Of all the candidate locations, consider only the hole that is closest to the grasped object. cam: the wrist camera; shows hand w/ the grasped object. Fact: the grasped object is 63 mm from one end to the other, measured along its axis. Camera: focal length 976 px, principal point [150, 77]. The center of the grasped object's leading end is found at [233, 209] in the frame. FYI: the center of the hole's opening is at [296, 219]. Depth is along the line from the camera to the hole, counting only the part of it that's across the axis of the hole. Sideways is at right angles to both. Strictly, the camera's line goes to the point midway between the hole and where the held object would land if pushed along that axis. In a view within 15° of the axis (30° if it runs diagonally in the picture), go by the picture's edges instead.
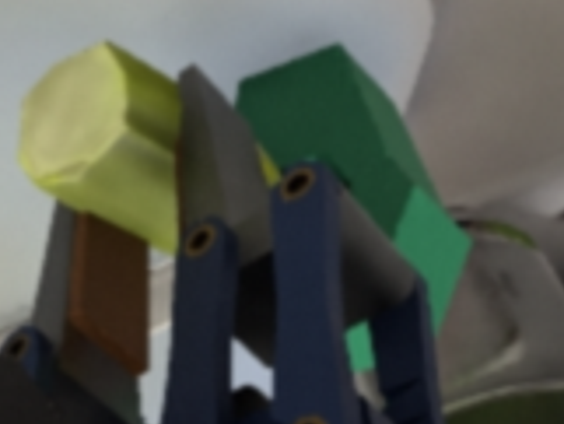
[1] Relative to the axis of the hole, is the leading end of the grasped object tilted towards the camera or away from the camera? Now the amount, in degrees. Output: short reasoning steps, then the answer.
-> Leading end at [233, 209]
50 mm back along its center line: [110, 133]
If it were straight, that would be at [103, 113]
The difference has a component of 16.1 px towards the camera
At about 3.11 px/mm, that's 16.1 / 3.11 = 5.2 mm
Its back end leans asin(5.2 / 50) = 6° that way, so its leading end points away from the camera
Answer: 6° away
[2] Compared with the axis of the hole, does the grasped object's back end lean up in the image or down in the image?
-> down
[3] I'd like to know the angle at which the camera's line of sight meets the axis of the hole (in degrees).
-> 38
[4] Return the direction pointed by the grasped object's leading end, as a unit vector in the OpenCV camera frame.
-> [0.56, 0.41, 0.72]
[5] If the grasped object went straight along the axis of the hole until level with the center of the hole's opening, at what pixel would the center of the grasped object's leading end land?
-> [279, 243]
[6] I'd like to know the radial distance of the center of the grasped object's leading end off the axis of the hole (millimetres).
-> 7.6
